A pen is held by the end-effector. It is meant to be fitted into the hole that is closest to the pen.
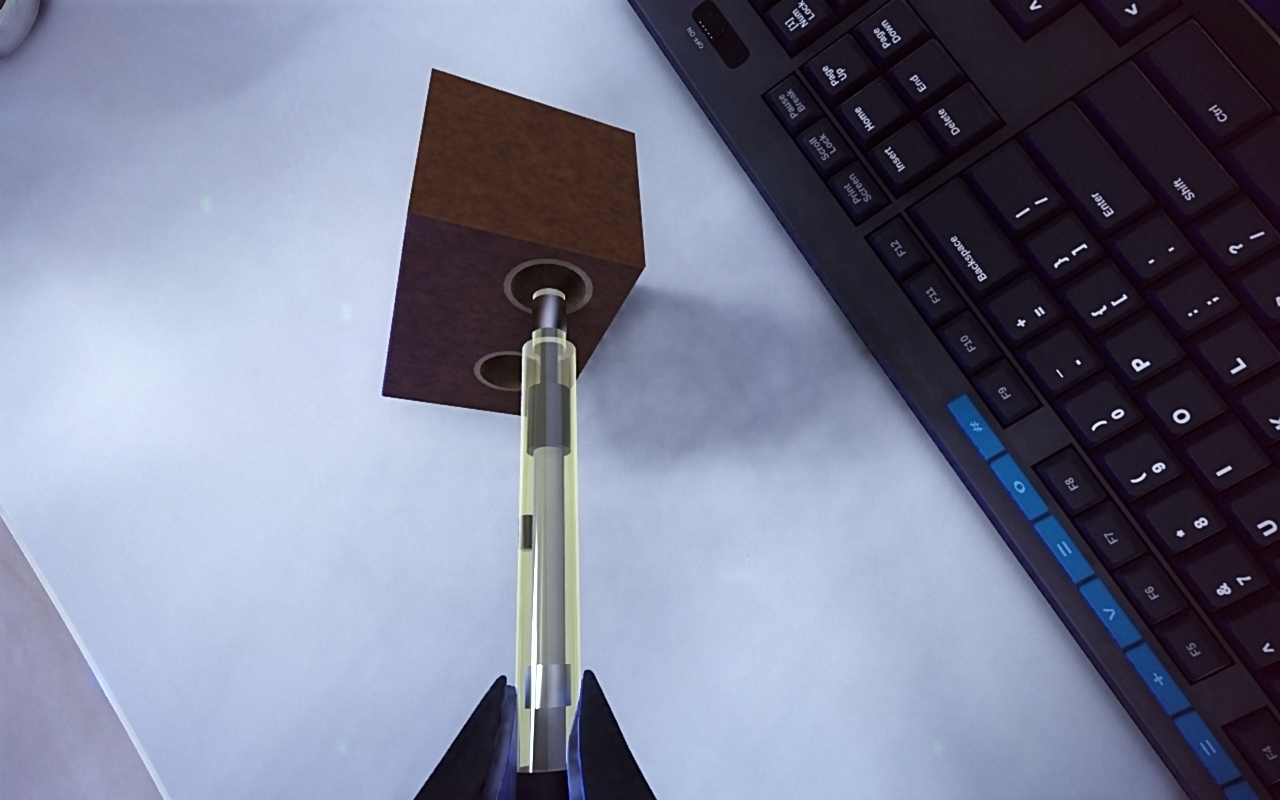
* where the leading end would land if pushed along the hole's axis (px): (549, 288)
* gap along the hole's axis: 2.1 mm
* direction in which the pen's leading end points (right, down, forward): [-0.05, -0.92, 0.40]
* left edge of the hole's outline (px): (510, 287)
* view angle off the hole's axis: 50°
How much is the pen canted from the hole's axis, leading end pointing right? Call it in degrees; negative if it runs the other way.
-1
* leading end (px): (549, 297)
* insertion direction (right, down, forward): [-0.06, -0.86, 0.50]
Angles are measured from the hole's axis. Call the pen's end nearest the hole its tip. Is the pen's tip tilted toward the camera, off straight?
Yes.
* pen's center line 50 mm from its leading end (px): (548, 564)
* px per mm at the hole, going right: 5.3
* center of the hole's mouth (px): (548, 289)
